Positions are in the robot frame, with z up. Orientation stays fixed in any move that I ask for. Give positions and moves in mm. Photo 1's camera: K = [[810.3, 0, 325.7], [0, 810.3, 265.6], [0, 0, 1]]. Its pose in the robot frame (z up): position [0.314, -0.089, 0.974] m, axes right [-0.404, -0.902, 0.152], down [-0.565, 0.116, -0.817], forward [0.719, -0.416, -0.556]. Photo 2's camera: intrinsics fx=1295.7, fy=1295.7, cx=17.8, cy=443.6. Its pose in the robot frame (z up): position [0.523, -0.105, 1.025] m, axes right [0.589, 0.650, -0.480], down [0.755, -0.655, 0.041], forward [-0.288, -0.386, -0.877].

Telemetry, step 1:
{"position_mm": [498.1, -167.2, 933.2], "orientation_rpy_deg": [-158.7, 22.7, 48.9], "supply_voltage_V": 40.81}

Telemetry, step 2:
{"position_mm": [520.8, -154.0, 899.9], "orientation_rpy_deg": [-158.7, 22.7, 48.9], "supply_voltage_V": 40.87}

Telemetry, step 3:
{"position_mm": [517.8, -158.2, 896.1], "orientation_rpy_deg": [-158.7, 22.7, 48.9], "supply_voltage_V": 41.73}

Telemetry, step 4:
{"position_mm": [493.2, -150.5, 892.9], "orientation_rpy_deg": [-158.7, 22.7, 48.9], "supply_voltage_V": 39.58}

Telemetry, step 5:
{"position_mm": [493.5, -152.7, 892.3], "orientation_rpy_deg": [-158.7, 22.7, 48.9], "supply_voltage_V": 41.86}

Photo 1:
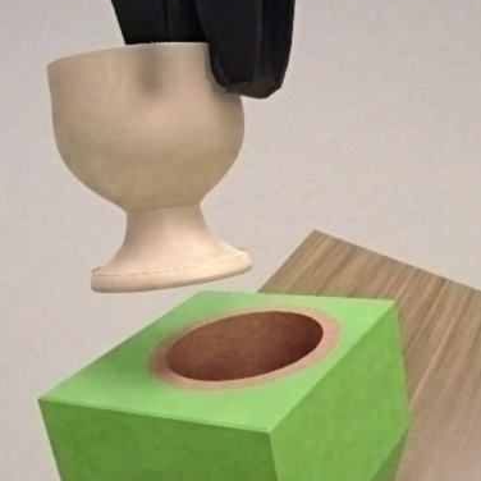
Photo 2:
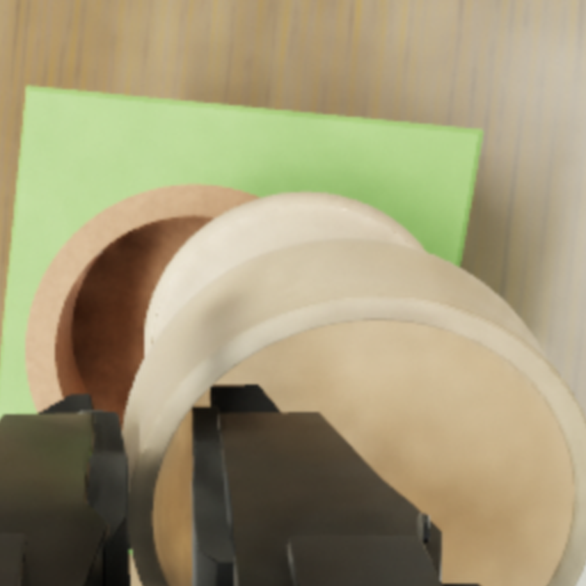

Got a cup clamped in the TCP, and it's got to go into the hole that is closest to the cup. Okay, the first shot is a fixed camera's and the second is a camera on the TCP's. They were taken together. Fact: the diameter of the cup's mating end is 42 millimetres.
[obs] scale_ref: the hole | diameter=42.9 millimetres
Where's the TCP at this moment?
[493.5, -152.7, 892.3]

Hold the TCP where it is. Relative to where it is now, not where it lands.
[0.0, 0.0, 0.0]

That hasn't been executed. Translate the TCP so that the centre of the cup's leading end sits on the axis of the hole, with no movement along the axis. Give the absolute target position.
[487.6, -166.2, 896.8]
